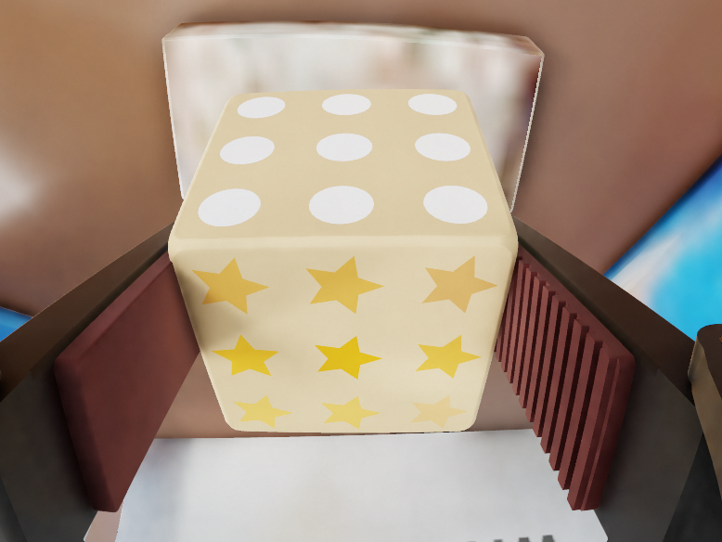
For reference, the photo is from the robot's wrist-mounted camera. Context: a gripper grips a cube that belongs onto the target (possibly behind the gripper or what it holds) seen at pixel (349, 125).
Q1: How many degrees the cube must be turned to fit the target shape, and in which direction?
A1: 3° clockwise

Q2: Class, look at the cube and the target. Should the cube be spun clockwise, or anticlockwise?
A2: clockwise

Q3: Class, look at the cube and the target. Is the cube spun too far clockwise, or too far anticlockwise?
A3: anticlockwise

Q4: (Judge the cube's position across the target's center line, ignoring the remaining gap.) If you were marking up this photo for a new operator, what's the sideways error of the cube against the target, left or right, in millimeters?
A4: Right, 1 mm

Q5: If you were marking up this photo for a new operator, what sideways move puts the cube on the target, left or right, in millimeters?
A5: Left, 1 mm

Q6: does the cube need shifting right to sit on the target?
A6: no

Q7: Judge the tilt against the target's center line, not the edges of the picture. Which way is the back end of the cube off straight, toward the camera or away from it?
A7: Away from the camera, by 4°.

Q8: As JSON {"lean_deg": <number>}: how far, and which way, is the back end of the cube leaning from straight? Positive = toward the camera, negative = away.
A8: {"lean_deg": -4}
